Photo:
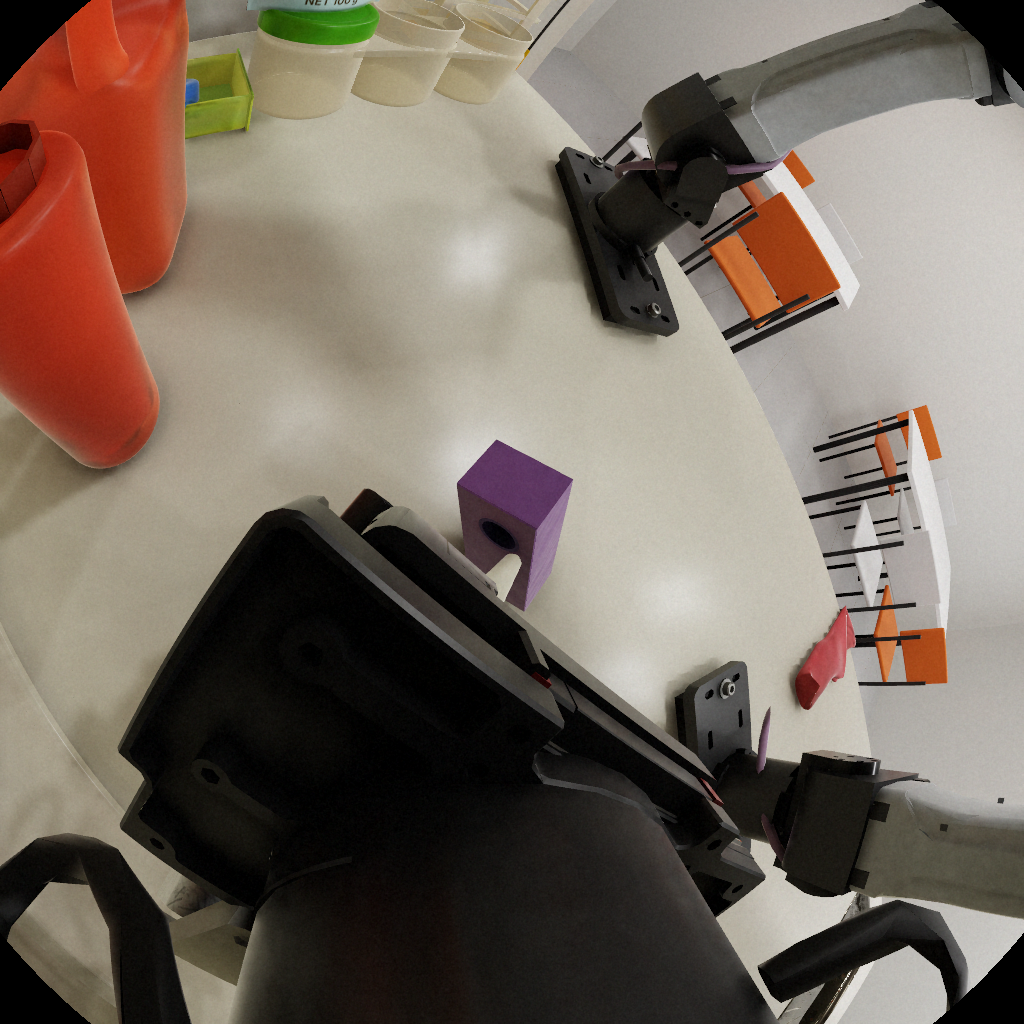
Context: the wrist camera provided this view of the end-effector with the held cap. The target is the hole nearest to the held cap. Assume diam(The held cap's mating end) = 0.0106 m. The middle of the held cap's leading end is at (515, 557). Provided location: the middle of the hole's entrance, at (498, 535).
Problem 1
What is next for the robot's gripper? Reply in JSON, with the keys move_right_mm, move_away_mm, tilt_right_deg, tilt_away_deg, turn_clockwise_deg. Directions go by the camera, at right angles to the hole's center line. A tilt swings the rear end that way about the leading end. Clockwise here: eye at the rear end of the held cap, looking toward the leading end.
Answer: {"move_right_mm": -10.0, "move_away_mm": 3.5, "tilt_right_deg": 0, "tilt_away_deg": 16, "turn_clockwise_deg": 0}
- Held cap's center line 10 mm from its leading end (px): (503, 574)
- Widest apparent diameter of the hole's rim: 40 px
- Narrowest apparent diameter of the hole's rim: 16 px
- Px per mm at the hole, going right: 2.6
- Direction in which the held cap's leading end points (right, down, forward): [0.45, -0.56, 0.69]
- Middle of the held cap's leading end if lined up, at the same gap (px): (492, 543)
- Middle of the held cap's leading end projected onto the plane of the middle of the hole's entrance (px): (522, 548)
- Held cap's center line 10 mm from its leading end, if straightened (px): (500, 577)
